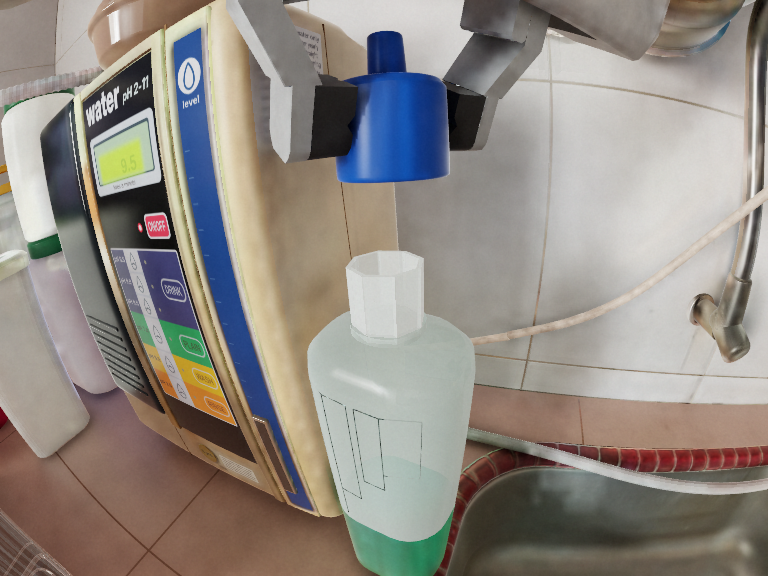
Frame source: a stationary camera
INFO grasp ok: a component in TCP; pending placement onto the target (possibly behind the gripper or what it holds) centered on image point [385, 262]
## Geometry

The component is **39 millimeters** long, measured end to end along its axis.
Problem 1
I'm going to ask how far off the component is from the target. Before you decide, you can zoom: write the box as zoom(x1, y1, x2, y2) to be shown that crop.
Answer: zoom(250, 0, 720, 470)
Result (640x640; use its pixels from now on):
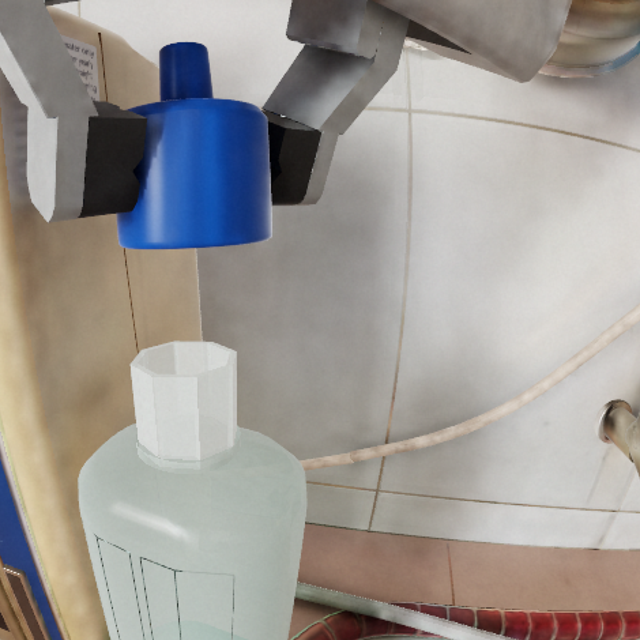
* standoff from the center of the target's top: 26 mm
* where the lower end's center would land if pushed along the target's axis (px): (201, 368)
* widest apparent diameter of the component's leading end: 153 px
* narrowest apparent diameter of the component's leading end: 14 px
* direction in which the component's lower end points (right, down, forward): [0.06, 0.92, 0.39]
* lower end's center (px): (195, 240)
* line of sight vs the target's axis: 69.7°
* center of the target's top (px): (184, 357)
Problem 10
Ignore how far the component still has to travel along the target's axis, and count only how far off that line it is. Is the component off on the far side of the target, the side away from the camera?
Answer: No
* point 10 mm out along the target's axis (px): (182, 313)
